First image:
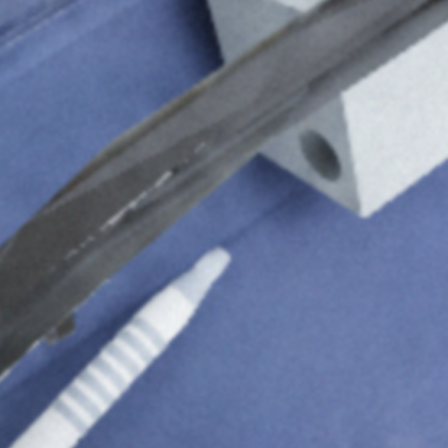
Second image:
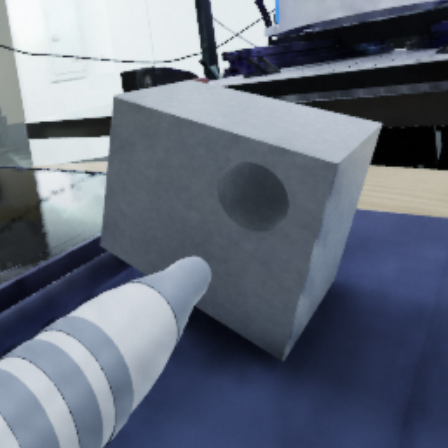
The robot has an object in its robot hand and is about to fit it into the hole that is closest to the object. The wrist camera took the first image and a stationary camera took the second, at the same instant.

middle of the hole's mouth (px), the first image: (319, 155)
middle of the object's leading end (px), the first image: (225, 251)
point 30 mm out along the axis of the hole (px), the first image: (212, 231)
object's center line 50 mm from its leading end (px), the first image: (67, 420)
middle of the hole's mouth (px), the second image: (250, 196)
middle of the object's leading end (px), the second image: (198, 269)
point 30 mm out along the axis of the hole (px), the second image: (159, 262)
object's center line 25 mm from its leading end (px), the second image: (79, 377)
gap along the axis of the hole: 29 mm
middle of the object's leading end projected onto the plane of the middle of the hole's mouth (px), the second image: (282, 199)
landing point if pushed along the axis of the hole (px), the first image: (329, 177)
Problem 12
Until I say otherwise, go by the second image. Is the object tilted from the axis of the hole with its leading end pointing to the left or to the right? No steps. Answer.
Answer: left
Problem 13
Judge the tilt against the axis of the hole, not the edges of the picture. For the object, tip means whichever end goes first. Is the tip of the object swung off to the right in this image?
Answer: No.
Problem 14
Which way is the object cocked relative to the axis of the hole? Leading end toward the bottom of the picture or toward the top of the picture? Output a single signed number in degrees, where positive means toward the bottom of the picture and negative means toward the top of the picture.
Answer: +8
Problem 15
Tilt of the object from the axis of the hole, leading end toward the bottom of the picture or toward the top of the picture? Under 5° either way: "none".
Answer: down
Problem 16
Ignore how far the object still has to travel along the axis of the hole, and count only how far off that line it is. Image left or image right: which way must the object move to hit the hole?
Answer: Image left
